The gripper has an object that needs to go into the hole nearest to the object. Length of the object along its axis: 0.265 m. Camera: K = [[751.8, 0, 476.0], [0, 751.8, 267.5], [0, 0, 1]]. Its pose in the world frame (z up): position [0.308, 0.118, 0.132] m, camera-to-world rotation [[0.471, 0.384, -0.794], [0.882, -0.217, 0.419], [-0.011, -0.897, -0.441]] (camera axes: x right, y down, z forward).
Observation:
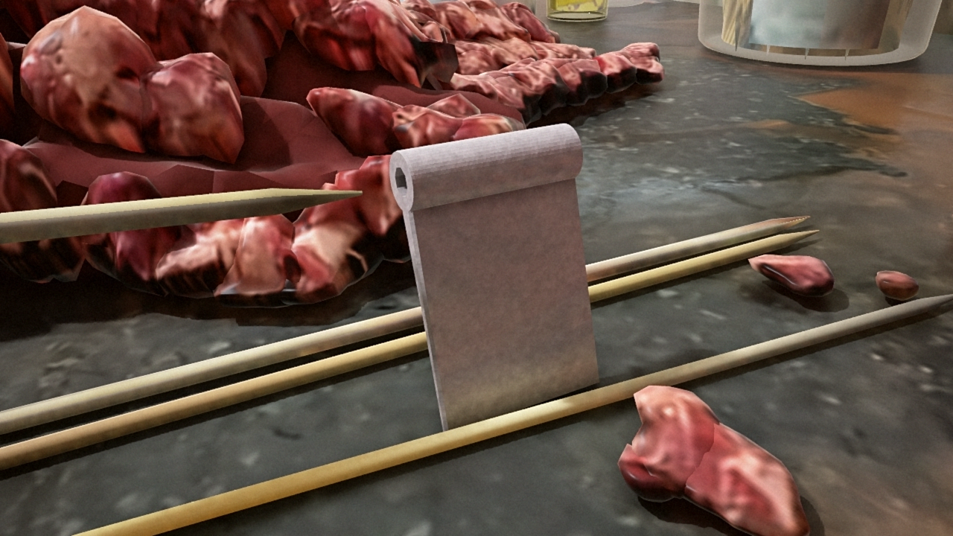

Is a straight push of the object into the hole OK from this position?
No. Tilt the object's tail end 5 degrees toward the bottom of the picture, pivoting on its leading end. Move the object 0.7 mm toward the top of the picture and 1.6 mm to the near side. Then slide it straight in.

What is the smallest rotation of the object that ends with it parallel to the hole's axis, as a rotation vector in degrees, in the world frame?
[4, 0, 2]

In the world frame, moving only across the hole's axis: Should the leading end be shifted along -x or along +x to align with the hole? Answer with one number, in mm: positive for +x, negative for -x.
1.3

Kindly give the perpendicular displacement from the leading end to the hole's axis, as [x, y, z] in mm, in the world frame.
[1.3, 0.0, 1.2]

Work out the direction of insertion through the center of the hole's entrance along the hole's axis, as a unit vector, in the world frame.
[0.00, 1.00, 0.00]
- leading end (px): (361, 193)
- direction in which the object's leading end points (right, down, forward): [0.90, -0.14, 0.42]

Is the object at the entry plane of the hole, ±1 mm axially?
no
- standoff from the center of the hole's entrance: 7.5 mm
